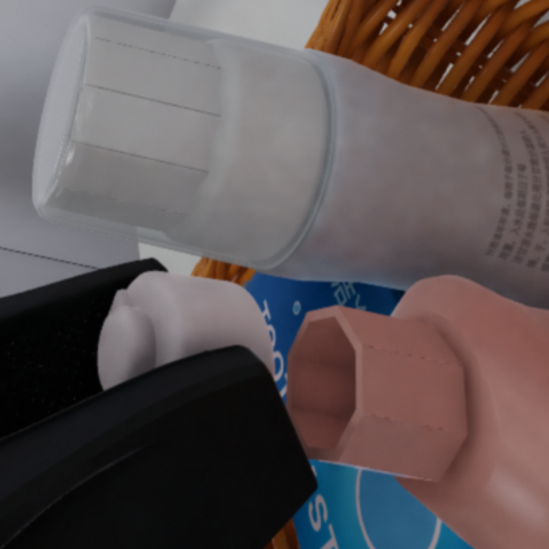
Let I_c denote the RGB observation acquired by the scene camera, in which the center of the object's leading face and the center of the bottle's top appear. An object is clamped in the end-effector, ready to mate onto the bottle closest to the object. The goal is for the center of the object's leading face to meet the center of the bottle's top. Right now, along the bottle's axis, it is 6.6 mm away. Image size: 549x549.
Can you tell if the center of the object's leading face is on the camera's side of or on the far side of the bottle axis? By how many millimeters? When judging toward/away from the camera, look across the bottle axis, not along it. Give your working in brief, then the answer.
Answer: Leading end at (229, 370), bottle at (321, 382)
Gap along the axis ≈ 6.6 mm
Pushed straight on, it lands at (270, 378)
Its miss has a component of 50.8 px away from the camera
Scale that way ≈ 3.55 px/mm
Offset = 50.8 / 3.55 = 14.3 mm
=> 14.3 mm to the far side

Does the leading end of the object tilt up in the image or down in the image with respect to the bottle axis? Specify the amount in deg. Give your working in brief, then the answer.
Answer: Leading end at (229, 370)
10 mm back along its center line: (167, 362)
If it were straight, that would be at (164, 357)
The difference has a component of 5.1 px down in the image
At about 7.21 px/mm, that's 5.1 / 7.21 = 0.7 mm
Its back end leans asin(0.7 / 10) = 4° that way, so its leading end points up in the image
=> 4 deg up

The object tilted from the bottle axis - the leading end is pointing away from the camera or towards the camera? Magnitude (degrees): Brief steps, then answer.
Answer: Leading end at (229, 370)
10 mm back along its center line: (167, 362)
If it were straight, that would be at (164, 357)
The difference has a component of 3.0 px towards the camera
At about 2.3 px/mm, that's 3.0 / 2.3 = 1.3 mm
Its back end leans asin(1.3 / 10) = 7° that way, so its leading end points away from the camera
=> 7 deg away
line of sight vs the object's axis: 59 deg
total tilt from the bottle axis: 8 deg
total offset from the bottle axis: 14.3 mm
